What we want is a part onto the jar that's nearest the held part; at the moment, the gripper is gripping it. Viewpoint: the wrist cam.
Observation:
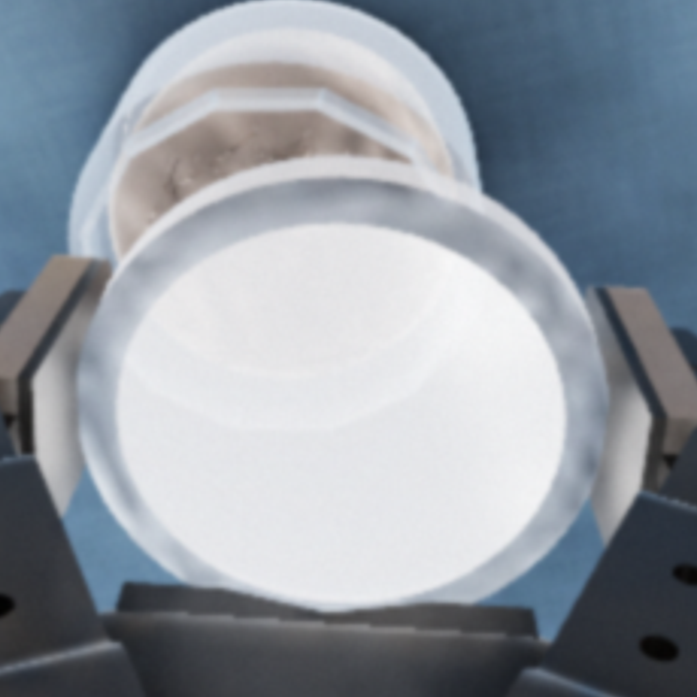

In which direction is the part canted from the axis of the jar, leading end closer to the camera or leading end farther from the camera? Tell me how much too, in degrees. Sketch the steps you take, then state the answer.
If it were straight, the part would be seen about 36° from end-on
It's seen about 32° from end-on
Its rear end leans 36 - 32 = 4° closer to the camera, so its leading end points farther from the camera
Answer: Farther, 4 deg
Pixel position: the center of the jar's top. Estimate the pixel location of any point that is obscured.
[274, 278]
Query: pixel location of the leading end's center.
[341, 395]
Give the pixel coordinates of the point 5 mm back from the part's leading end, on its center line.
[339, 418]
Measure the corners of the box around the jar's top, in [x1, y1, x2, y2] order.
[79, 98, 469, 432]
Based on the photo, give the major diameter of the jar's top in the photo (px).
396 px
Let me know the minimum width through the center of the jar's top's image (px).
334 px
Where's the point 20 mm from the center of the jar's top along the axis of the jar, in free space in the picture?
[261, 360]
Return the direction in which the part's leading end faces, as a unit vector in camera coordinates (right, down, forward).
[0.05, -0.42, 0.91]
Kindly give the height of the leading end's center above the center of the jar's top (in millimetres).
26.4 mm
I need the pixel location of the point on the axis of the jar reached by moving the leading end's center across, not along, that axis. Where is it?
[256, 390]
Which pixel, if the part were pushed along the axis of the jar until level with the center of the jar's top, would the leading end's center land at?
[348, 282]
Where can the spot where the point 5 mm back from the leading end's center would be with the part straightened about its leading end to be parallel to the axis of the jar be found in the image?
[339, 420]
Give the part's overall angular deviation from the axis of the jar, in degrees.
4 deg
